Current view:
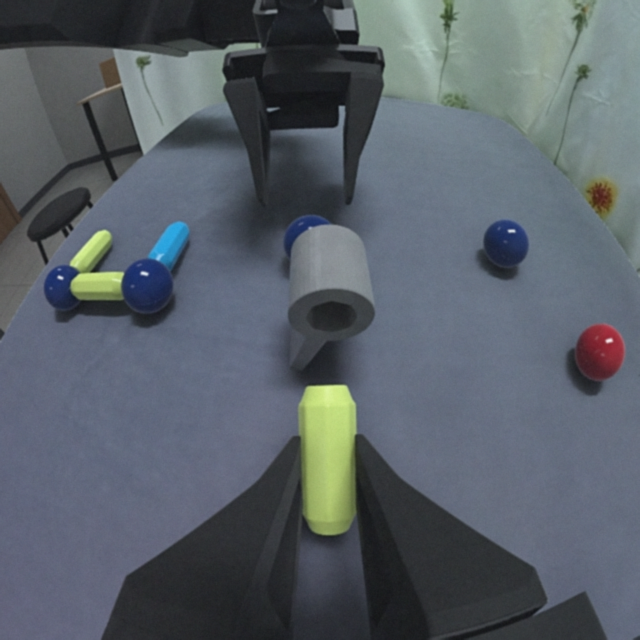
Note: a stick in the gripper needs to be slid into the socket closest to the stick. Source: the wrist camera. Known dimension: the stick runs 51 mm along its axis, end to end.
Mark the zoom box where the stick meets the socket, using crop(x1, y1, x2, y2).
crop(140, 250, 500, 610)
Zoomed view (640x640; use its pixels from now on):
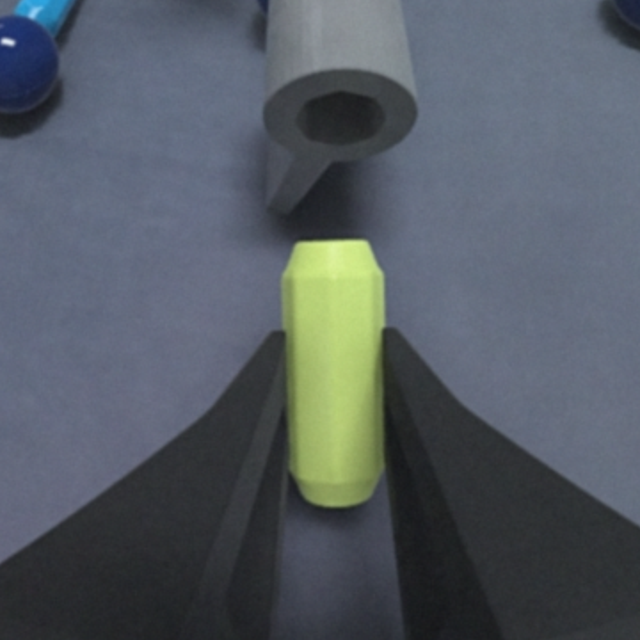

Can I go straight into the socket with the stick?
Not yet. Tilt the stick's back end 23 degrees towards the camera, pivoting on its leading end. Shift the stick 0.0030 m right. Then guide it straight in.

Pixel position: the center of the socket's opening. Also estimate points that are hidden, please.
(340, 120)

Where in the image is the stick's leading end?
(331, 241)

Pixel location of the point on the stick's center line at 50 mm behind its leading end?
(337, 487)

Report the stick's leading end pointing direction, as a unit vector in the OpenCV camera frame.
[-0.02, -0.97, 0.22]

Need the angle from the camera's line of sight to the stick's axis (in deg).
89 degrees

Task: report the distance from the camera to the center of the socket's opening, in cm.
12.2 cm

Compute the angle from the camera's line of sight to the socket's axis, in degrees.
54 degrees

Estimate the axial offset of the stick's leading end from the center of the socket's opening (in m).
0.0287 m

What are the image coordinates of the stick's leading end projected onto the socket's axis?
(347, 241)

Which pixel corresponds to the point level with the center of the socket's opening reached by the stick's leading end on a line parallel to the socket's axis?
(327, 120)
